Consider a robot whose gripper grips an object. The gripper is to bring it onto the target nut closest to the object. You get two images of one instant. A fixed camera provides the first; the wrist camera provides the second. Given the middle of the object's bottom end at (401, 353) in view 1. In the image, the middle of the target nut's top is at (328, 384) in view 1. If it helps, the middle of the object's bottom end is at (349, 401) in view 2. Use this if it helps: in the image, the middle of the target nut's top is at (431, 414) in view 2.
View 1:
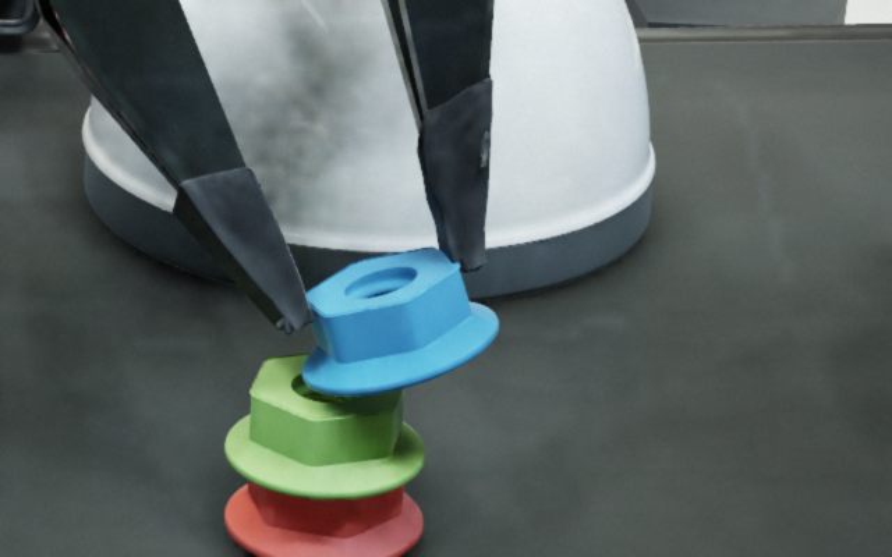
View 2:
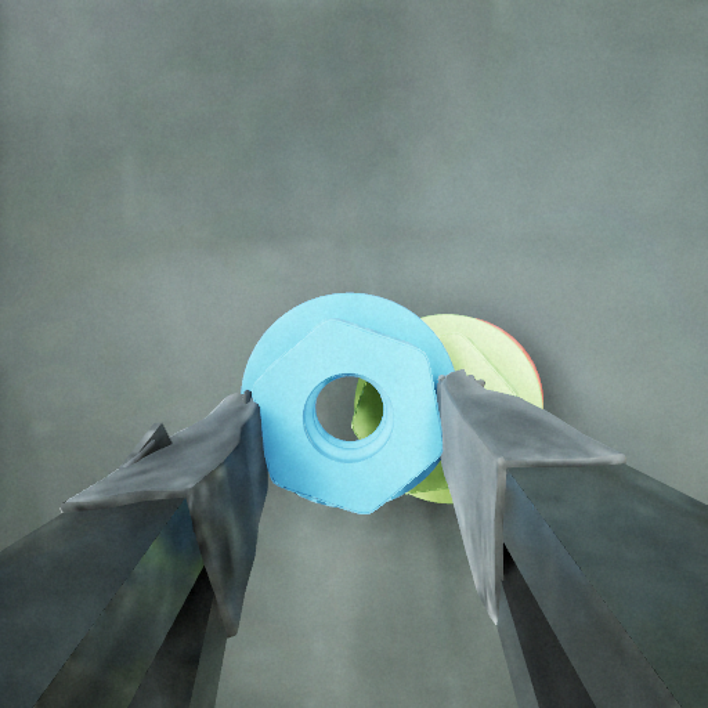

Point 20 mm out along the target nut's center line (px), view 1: (334, 276)
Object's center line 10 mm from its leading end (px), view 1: (385, 299)
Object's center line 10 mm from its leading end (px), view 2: (348, 414)
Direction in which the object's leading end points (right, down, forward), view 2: [0.01, -0.11, 0.99]
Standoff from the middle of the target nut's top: 6.6 mm
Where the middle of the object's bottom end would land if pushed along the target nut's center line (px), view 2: (362, 398)
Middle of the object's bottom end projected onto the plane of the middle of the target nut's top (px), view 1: (399, 388)
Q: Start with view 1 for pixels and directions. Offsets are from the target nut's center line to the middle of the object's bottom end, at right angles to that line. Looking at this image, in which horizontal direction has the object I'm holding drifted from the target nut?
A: To the right.
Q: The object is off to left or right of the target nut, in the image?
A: Right
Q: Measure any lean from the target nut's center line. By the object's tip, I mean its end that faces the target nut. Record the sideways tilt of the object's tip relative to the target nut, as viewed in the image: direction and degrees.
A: Right, 19°
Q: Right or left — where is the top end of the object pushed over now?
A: It is pushed over to the left.
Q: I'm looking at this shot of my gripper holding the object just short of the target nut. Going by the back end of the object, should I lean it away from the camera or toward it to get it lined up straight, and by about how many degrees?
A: Toward the camera, 4°
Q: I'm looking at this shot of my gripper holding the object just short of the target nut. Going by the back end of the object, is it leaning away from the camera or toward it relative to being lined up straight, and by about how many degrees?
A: Away from the camera, 4°
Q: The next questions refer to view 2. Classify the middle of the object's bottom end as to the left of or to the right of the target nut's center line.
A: Left
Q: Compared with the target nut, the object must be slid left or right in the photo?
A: Right
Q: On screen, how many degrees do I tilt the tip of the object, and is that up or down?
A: 7°, down
